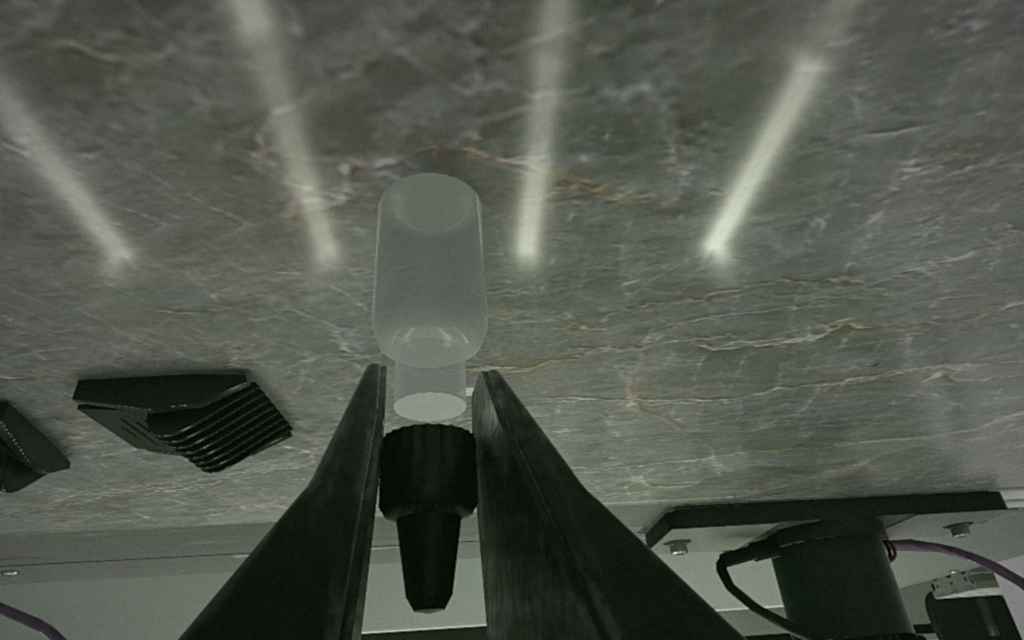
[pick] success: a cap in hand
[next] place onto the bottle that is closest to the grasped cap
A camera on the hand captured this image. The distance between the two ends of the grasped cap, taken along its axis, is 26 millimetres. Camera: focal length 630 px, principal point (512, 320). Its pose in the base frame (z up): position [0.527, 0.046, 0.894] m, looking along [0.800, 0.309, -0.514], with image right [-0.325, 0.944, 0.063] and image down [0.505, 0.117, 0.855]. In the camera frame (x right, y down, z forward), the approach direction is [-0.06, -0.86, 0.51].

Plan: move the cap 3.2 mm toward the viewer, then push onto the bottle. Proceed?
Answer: Yes. It's already straight, so go ahead.
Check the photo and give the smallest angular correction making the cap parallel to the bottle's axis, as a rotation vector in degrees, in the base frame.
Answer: [1, -1, 0]
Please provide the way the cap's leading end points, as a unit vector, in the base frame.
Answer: [-0.02, -0.01, -1.00]
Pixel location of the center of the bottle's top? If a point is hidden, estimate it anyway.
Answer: (430, 407)
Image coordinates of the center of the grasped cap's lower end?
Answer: (428, 439)
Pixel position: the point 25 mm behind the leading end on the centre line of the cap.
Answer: (429, 607)
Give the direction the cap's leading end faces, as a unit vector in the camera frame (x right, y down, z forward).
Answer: [-0.07, -0.87, 0.49]
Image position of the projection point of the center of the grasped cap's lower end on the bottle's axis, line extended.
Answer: (430, 432)
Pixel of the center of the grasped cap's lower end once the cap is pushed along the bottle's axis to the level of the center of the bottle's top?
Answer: (428, 415)
